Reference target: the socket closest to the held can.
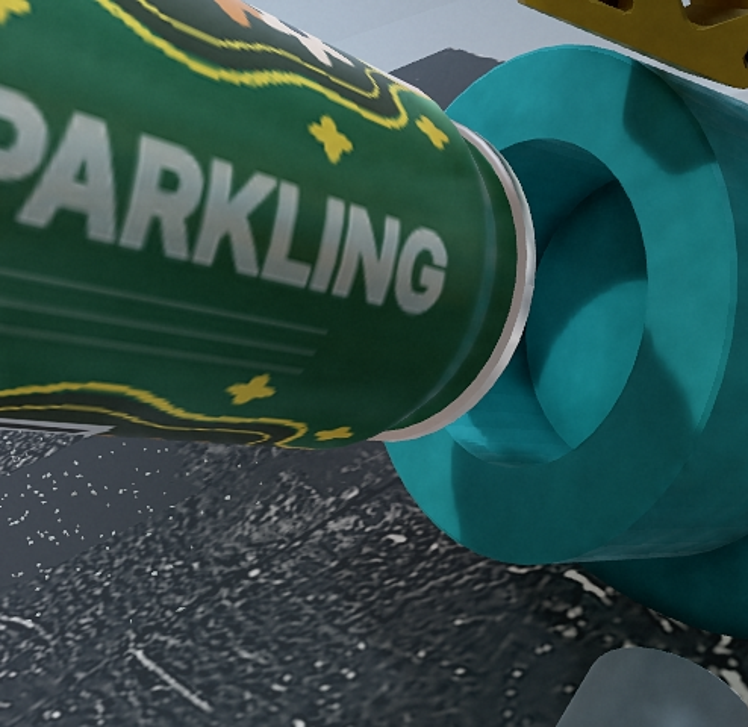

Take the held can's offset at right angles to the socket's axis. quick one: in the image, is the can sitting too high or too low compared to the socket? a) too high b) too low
a

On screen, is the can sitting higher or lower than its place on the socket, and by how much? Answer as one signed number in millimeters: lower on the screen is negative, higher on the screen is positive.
+1.0 mm

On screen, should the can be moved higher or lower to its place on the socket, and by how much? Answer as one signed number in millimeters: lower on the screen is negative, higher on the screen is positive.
-1.0 mm

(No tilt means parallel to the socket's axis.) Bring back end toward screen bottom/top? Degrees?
Toward screen bottom, 4°

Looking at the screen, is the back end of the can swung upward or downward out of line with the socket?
upward

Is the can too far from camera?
No

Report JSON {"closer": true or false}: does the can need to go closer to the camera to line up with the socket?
{"closer": false}

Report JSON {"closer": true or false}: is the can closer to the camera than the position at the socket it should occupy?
{"closer": true}

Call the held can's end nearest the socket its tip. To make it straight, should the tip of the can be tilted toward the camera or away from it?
The tip should be tilted 13° toward the camera.

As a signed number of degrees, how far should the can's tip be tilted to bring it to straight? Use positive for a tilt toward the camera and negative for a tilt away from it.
+13°

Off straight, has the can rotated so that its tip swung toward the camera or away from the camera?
Away from the camera
